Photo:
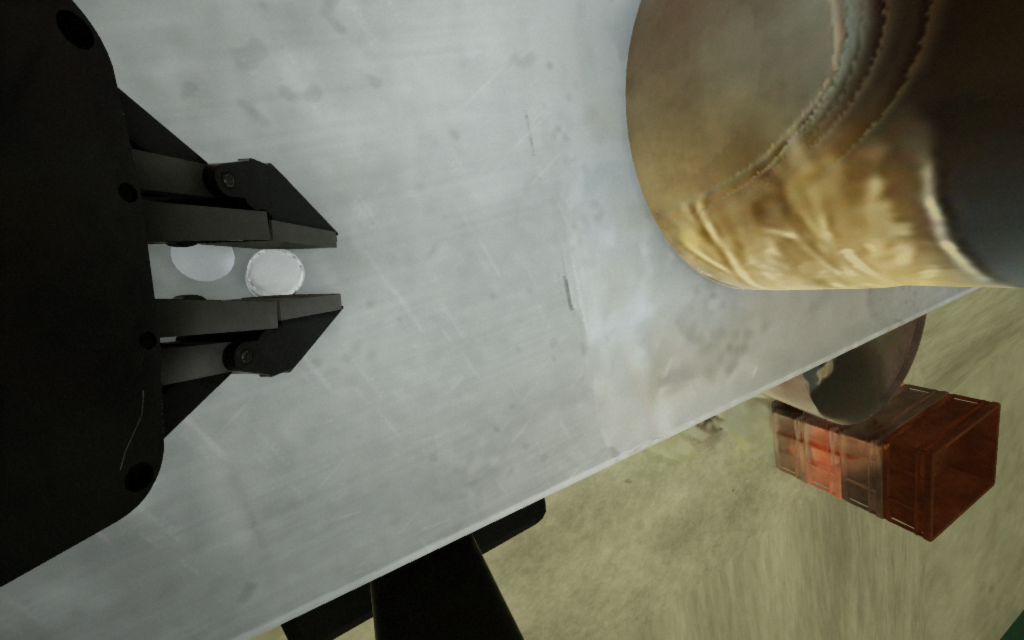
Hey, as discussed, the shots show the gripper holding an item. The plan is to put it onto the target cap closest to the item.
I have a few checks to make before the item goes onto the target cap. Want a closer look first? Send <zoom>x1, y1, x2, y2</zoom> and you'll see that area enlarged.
<zoom>210, 220, 320, 330</zoom>
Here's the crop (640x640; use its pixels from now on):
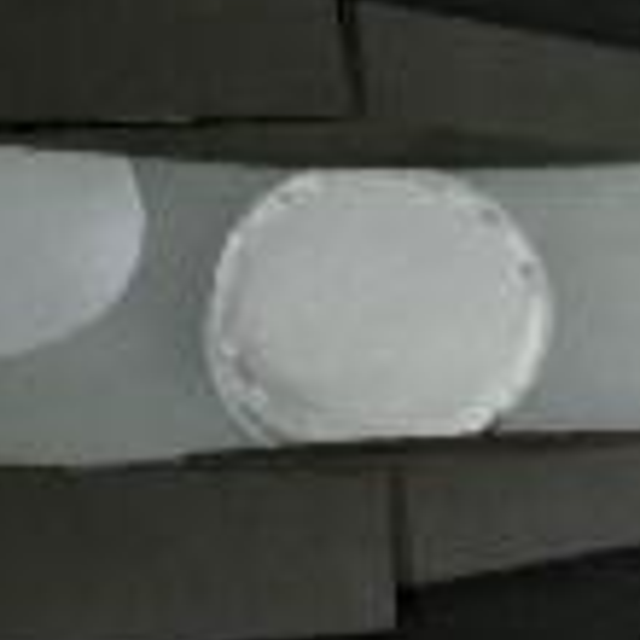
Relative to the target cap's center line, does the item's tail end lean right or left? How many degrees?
Can't tell exactly from this view: somewhere between 13.0° left and 17.0° right. I'd look again from closer, or from another side.
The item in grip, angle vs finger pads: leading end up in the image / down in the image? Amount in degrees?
Can't tell exactly from this view: somewhere between 14.0° up and 18.0° down. I'd look again from closer, or from another side.
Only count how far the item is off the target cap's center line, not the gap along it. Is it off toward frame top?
Yes
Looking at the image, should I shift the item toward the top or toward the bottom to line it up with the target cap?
Shift it toward the bottom of the image.
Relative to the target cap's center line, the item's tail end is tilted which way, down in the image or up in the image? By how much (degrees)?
Unclear from this view: probably between 18.0° up and 14.0° down. I'd look again from closer, or from another side.
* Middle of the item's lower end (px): (389, 306)
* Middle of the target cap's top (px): (366, 343)
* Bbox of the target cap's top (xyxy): [201, 203, 523, 481]
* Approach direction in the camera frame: [-0.39, -0.13, 0.91]
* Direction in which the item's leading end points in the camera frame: [-0.45, -0.14, 0.88]
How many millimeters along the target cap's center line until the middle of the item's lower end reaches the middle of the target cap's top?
Unclear when looking along the axis: probably 0 to 18 mm. A side view would help.
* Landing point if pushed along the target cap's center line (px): (402, 303)
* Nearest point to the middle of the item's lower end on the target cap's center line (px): (353, 346)
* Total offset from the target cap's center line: 4 mm
